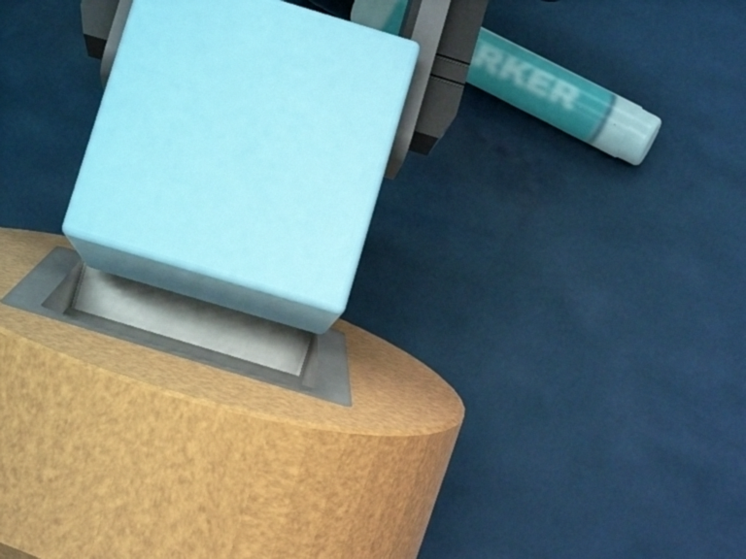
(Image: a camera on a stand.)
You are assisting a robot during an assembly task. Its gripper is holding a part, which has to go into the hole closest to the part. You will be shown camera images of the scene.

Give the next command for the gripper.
Tilt the part's rear end 17 deg nearer to the camera, pivoting on its leading end. Move the part 1 mm to the left and 9 mm further from the camera. Then guide it straight in.
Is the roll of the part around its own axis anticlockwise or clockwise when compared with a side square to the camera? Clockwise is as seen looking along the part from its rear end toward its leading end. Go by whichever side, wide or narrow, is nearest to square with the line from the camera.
clockwise
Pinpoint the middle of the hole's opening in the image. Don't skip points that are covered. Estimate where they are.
(191, 319)
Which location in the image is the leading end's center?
(203, 288)
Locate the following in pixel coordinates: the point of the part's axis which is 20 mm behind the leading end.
(234, 186)
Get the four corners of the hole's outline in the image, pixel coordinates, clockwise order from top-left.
(81, 258), (317, 329), (318, 389), (39, 306)
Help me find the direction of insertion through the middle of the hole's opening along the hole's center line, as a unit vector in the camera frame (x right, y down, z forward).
[-0.30, 0.94, 0.16]
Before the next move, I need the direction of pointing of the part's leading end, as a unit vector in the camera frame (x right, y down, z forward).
[-0.27, 0.95, -0.13]
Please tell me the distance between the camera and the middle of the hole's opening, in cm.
30.1 cm
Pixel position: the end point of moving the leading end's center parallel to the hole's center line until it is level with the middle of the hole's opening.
(191, 329)
